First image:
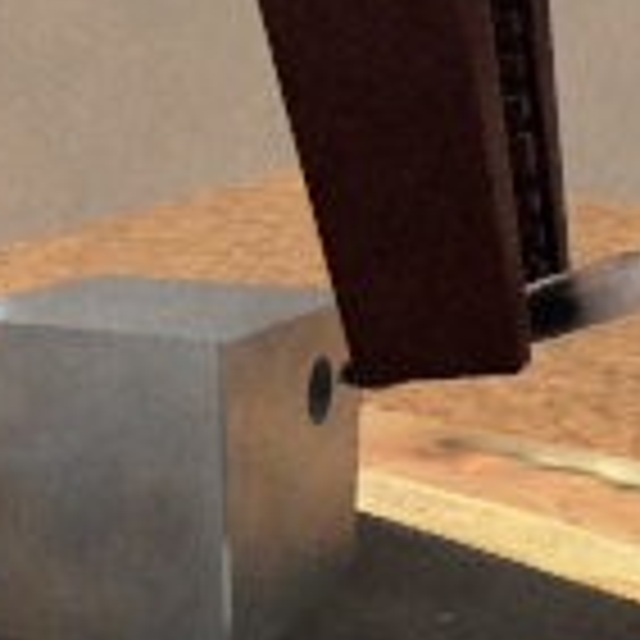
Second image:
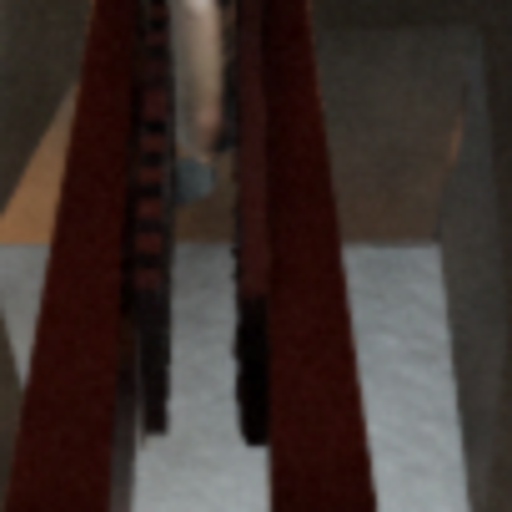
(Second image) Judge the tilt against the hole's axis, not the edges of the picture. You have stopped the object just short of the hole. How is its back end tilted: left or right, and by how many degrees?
Right, 4°

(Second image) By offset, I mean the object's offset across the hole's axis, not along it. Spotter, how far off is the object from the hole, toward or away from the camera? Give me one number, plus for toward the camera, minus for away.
+5.2 mm

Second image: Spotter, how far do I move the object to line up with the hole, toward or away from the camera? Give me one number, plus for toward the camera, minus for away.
-5.2 mm

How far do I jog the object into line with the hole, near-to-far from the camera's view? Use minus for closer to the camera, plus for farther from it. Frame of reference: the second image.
+5.2 mm

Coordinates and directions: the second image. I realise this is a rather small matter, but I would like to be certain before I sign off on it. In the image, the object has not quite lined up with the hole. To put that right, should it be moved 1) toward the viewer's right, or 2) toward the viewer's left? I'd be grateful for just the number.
2

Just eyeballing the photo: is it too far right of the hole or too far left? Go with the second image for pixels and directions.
It's too far right.

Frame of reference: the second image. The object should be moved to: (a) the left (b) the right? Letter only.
a

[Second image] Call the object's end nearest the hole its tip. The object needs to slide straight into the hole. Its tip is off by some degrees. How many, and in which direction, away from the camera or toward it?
25 degrees, away from the camera.
